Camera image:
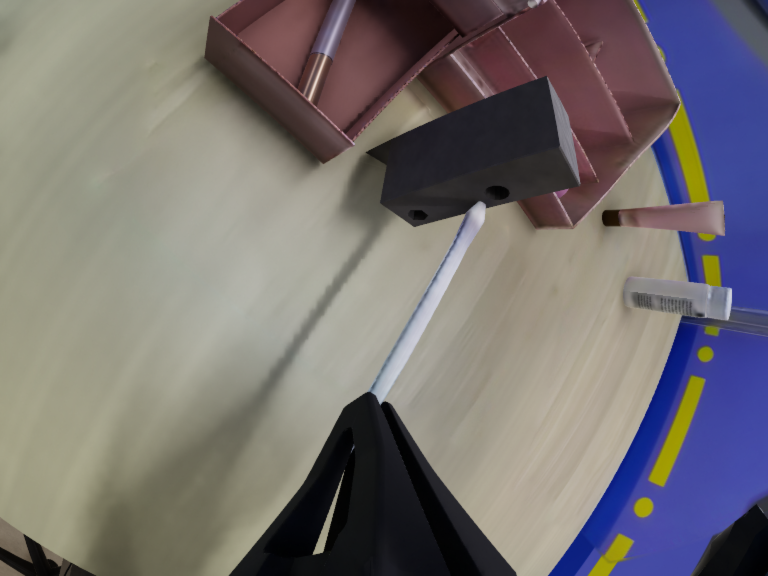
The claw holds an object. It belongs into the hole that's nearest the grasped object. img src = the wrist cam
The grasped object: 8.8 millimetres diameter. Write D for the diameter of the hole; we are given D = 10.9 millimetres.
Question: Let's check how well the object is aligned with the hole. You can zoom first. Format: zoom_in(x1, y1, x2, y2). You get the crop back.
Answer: zoom_in(410, 170, 530, 290)
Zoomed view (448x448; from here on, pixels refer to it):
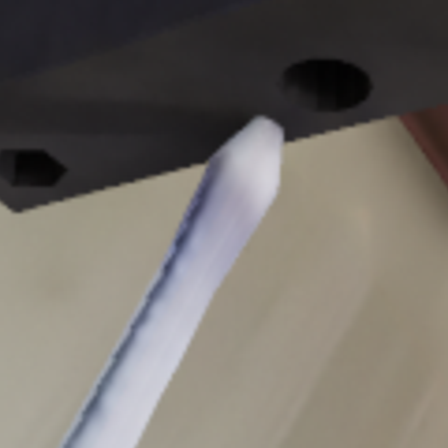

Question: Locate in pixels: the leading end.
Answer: (267, 128)

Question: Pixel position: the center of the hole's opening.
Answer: (325, 85)

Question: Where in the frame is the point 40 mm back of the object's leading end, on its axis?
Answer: (121, 401)

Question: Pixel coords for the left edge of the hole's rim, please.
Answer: (277, 84)

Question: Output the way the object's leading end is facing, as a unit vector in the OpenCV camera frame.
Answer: [0.50, -0.82, 0.28]

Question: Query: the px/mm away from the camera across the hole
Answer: 4.9

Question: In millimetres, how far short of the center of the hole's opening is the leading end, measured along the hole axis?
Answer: 1 mm

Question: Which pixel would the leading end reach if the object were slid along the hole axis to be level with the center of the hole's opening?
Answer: (268, 123)

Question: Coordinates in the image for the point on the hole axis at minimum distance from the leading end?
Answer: (325, 90)

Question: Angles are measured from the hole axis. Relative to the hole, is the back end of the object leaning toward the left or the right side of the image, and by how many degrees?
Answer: Toward the left side, 21 degrees

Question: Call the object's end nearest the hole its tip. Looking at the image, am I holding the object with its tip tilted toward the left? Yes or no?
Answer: No

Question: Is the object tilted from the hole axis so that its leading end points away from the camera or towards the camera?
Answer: Away

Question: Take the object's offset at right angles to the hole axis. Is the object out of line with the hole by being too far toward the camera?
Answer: No

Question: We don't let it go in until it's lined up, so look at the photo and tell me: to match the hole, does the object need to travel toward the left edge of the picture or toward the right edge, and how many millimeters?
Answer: Toward the right edge, 7 mm

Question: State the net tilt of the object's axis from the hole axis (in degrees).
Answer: 22°
